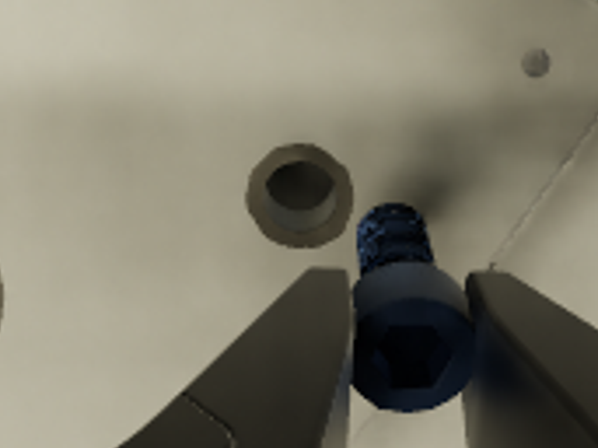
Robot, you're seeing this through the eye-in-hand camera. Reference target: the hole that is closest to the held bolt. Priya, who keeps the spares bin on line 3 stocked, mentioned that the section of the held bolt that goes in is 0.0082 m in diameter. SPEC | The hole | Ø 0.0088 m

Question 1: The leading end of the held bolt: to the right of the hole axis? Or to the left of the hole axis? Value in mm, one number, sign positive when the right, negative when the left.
9.8
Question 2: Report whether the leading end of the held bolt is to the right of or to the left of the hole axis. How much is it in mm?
right, 9.8 mm
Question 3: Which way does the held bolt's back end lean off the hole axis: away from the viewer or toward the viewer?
away
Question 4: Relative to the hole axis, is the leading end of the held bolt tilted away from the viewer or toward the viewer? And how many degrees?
toward, 8°
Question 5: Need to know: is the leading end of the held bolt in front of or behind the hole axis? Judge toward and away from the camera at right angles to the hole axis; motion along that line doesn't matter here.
behind
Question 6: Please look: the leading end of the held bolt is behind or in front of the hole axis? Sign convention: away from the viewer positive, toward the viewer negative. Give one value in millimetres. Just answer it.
4.9
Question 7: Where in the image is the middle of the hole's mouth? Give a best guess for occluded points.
[300, 197]
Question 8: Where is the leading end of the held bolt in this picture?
[391, 232]
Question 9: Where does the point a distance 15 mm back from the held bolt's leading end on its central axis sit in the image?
[401, 292]
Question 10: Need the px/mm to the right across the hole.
8.5
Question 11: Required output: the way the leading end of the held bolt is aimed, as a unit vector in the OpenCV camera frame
[-0.03, -0.28, 0.96]
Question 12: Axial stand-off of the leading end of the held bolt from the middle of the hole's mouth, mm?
Can't tell exactly from nearly end-on: probably 0 to 10 mm. A side view would settle it.
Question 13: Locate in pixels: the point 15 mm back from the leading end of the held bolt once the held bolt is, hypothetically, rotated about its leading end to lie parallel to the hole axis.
[403, 274]
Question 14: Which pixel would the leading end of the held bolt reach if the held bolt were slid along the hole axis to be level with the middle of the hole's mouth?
[388, 223]
